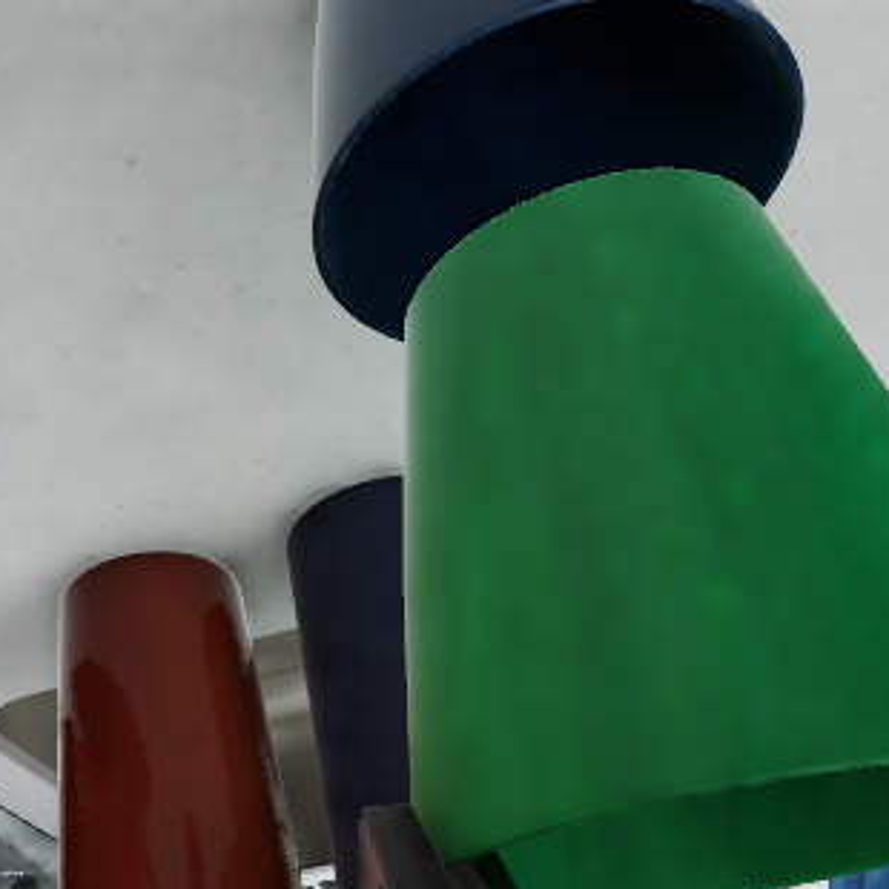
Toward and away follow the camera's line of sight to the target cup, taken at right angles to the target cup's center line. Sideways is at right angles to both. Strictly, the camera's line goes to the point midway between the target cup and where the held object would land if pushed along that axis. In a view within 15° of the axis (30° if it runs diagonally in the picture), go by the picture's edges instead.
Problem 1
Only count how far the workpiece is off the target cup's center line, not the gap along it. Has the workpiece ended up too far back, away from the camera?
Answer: No
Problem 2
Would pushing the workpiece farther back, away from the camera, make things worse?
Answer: No
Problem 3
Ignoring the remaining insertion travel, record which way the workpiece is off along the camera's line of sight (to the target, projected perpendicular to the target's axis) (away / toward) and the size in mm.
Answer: Toward, 16.2 mm
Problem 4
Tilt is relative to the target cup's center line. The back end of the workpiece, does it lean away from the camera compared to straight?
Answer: Yes
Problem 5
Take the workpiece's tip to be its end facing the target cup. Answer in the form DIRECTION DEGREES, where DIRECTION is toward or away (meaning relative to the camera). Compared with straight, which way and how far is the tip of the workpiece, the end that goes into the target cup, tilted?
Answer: toward 5.0
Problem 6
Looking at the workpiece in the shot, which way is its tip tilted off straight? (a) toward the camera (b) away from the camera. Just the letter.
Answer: a
